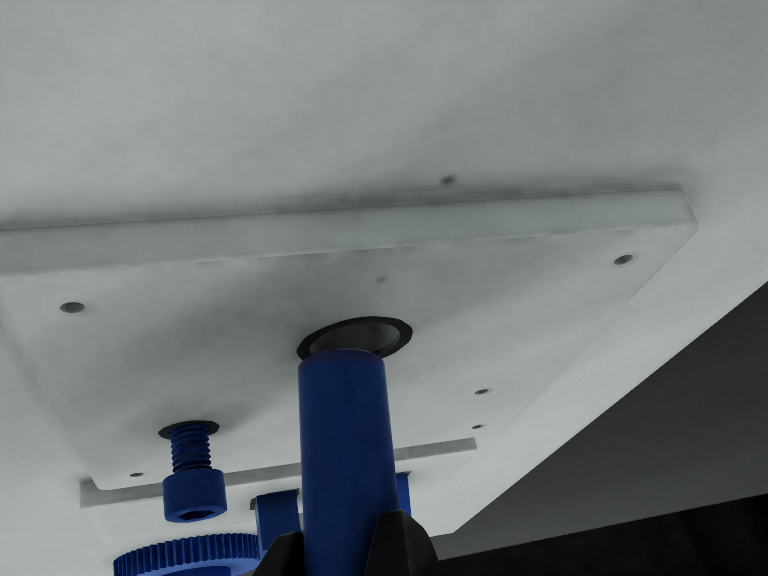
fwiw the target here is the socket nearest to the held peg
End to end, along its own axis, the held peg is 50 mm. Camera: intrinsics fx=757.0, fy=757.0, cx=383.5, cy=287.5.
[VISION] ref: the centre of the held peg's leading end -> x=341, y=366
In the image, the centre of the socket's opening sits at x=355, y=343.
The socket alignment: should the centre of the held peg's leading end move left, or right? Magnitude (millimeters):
right, 3.3 mm

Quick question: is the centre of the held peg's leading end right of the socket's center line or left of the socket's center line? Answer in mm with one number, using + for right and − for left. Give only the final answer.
-3.3

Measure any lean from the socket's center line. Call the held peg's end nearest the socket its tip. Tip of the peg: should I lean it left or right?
Left.

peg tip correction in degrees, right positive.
-6

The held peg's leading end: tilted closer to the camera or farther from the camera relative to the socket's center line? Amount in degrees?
farther, 4 deg

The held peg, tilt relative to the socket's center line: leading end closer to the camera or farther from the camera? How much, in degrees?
farther, 4 deg
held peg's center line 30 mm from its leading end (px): x=351, y=532
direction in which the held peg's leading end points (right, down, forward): [-0.08, -0.86, 0.51]
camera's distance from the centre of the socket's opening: 14.2 cm
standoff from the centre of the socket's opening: 4.0 mm
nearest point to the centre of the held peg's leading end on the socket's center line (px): x=358, y=363
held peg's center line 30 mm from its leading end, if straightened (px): x=371, y=531
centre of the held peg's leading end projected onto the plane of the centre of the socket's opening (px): x=337, y=346
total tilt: 7 deg
